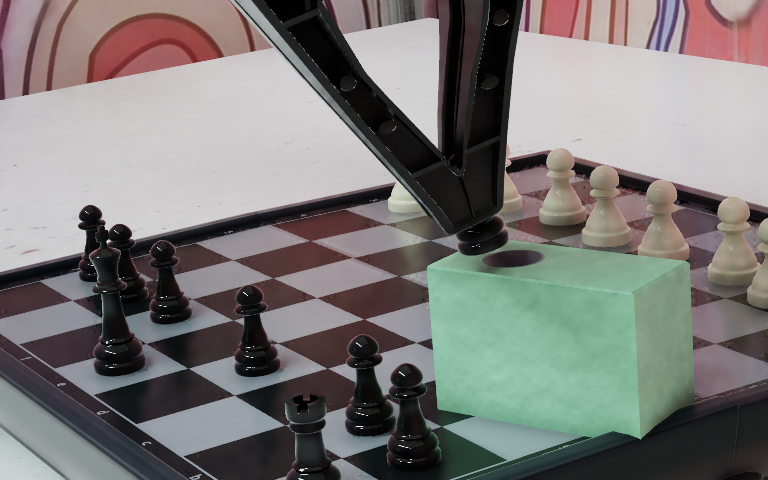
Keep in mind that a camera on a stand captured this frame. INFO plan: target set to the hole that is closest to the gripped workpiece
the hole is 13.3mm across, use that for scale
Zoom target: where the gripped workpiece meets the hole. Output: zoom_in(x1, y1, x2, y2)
zoom_in(370, 180, 560, 370)
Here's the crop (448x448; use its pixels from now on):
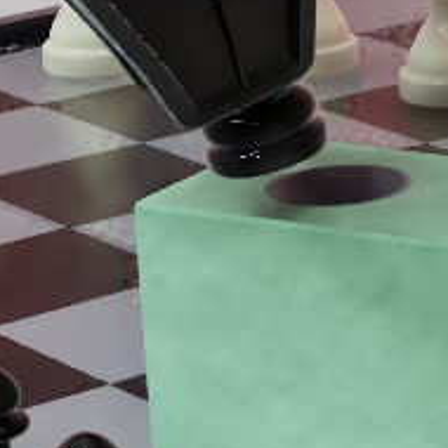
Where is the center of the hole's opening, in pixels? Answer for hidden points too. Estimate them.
[338, 185]
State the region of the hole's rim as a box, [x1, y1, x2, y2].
[271, 166, 404, 205]
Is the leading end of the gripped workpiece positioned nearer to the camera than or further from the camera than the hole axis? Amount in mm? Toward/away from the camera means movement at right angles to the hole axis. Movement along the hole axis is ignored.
7 mm nearer
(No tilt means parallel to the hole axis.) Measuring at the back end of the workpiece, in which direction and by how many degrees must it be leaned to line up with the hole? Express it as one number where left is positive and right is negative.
-12°
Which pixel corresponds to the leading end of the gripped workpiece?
[270, 154]
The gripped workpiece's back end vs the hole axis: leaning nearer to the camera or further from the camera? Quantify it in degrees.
4 degrees nearer
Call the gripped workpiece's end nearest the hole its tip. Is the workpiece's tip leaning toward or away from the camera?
It's leaning away from the camera.
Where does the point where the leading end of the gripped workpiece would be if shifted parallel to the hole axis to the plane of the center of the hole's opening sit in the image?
[274, 208]
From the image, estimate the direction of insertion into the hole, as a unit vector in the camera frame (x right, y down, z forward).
[0.08, 0.96, 0.27]
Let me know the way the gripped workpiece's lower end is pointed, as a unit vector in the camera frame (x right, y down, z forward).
[0.28, 0.90, 0.32]
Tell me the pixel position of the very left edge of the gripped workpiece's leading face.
[210, 170]
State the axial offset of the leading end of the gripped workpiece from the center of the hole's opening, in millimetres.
6
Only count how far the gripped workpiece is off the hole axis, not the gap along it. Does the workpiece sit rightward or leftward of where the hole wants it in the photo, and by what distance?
Leftward, 6 mm
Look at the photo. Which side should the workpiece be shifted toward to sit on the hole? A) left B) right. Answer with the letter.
B
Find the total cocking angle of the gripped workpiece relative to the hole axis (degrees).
12
